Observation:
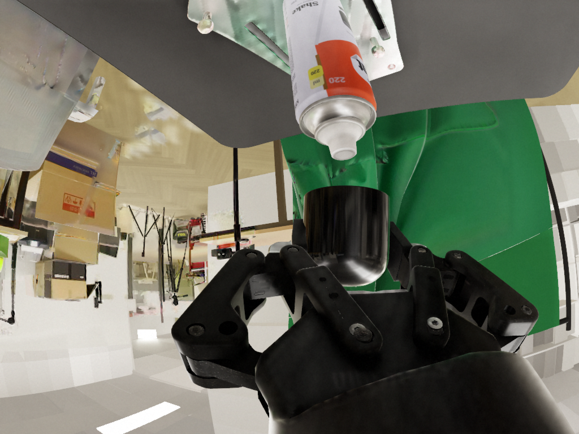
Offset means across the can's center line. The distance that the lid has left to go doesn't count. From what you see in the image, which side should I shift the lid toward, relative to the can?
The right

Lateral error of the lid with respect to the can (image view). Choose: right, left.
Left

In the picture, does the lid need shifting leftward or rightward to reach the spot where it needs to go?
It needs shifting rightward.

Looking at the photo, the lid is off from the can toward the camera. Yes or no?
No

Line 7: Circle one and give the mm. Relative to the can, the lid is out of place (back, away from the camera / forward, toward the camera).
Back, away from the camera, 14.1 mm

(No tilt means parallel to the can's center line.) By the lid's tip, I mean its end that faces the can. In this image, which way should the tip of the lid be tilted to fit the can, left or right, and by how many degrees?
Left, 8 degrees
